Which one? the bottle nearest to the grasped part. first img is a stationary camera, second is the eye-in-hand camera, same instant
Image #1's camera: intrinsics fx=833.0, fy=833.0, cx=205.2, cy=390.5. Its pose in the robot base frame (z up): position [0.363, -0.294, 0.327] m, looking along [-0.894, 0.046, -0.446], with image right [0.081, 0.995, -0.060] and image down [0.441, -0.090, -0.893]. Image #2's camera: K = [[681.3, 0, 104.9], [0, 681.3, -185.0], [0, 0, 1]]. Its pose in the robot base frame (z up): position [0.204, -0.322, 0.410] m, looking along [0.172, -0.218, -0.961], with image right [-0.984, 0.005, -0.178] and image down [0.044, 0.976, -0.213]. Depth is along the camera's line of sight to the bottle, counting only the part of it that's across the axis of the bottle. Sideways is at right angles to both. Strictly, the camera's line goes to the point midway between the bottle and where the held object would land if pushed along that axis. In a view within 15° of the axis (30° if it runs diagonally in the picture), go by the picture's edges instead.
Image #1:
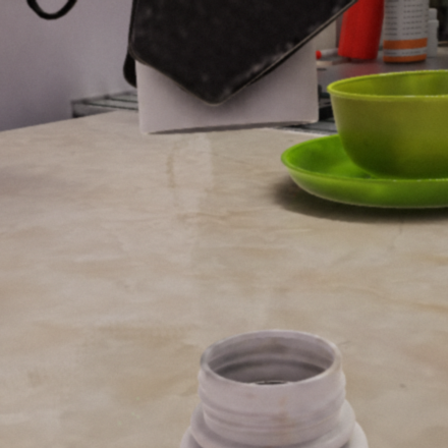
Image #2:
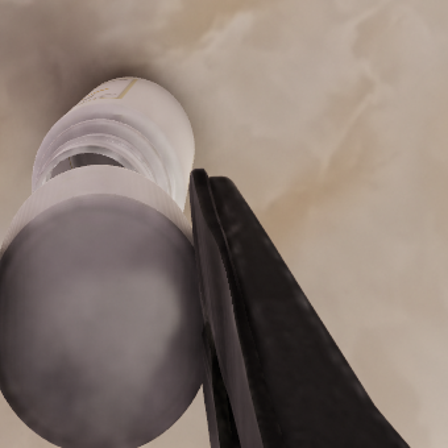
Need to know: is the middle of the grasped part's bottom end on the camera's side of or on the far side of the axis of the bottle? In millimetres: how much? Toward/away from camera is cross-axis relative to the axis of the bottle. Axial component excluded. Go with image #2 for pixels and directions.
Camera's side, 8.1 mm

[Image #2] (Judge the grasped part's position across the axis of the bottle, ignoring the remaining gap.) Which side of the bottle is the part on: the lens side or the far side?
the lens side

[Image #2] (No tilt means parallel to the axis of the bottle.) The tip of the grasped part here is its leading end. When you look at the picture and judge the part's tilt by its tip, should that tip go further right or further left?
The tip should go further right.

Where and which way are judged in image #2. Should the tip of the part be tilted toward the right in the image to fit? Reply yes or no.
yes
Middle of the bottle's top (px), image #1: (270, 355)
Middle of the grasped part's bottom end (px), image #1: (229, 128)
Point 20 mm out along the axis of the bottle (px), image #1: (267, 242)
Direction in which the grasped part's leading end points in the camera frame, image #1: [0.07, 0.96, 0.27]
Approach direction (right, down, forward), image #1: [0.06, 0.89, 0.45]
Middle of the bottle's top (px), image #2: (90, 214)
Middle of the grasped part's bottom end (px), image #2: (99, 275)
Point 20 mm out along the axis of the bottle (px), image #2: (66, 256)
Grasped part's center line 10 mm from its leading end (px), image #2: (100, 310)
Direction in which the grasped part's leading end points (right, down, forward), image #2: [-0.01, 0.21, 0.98]
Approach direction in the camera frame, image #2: [0.18, 0.21, 0.96]
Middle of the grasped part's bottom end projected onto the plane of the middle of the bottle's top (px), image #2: (135, 191)
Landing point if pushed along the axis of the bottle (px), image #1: (238, 338)

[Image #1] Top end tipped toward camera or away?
away

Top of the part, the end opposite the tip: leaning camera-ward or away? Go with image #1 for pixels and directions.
Away

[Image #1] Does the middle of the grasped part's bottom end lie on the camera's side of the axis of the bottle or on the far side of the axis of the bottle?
Far side

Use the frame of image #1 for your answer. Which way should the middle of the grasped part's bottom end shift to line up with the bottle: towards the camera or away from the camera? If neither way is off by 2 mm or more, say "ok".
Towards
